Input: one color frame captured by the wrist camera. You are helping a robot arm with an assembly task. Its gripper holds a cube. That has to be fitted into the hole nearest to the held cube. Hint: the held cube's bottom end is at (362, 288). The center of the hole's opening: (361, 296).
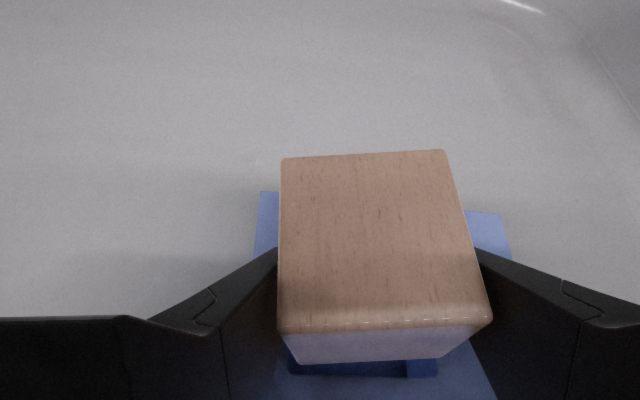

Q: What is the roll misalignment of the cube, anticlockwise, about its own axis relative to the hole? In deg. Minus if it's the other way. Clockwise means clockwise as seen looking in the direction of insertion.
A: +3

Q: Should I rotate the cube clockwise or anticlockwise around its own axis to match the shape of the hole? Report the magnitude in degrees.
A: Clockwise, 3°

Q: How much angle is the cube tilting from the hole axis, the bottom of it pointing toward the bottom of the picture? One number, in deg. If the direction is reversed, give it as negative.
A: +1

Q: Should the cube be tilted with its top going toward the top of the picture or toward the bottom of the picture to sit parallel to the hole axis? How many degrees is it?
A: Down, 1°

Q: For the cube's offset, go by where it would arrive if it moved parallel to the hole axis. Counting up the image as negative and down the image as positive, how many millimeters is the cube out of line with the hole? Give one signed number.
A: -1 mm

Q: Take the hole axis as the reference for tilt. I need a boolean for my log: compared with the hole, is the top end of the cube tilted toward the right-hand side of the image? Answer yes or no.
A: no

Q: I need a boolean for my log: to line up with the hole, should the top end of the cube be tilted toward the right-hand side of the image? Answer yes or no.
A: yes

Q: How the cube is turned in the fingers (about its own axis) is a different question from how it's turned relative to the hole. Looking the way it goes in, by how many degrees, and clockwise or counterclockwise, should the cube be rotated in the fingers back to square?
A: It should be rotated 2° clockwise back to square.

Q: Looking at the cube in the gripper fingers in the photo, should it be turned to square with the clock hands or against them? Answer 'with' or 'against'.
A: with
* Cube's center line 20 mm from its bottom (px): (366, 266)
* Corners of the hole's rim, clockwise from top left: (294, 226), (419, 236), (439, 378), (286, 374)
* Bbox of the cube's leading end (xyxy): [295, 225, 443, 365]
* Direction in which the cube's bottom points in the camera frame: [0.04, 0.53, 0.85]
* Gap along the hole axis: 7 mm
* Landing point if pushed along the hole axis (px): (357, 294)
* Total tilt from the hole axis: 12°
